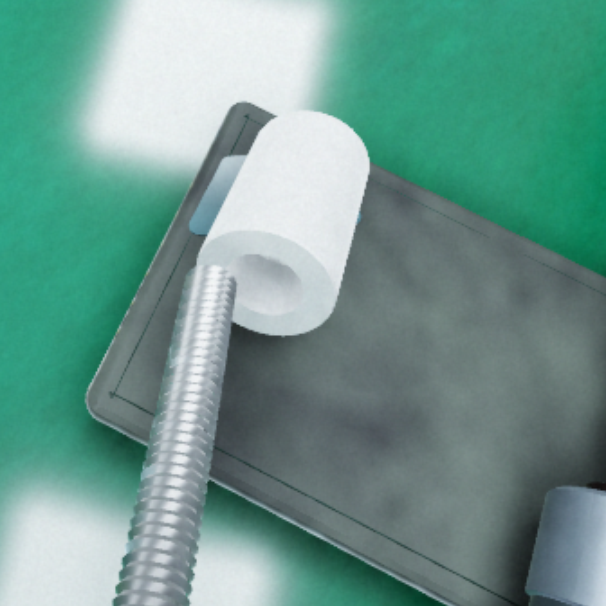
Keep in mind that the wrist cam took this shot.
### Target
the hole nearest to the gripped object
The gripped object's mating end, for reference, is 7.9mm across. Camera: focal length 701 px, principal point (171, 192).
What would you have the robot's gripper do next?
Tilt the gripped object's rear end 10° left, pivoting on its leading end. Shift the gripped object 8 mm right and 5 mm to the far side. Then slide it straight in.
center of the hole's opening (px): (263, 285)
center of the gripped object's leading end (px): (210, 283)
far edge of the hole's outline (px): (251, 310)
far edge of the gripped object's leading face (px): (204, 300)
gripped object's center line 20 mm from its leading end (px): (190, 394)
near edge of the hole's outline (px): (275, 258)
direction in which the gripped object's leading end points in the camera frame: [0.18, -0.63, 0.75]
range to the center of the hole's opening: 11.7 cm
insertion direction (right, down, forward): [0.35, -0.58, 0.74]

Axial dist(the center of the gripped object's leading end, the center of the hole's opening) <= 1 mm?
no
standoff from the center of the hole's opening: 9 mm
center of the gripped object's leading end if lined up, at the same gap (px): (249, 323)
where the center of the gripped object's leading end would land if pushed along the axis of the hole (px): (227, 247)
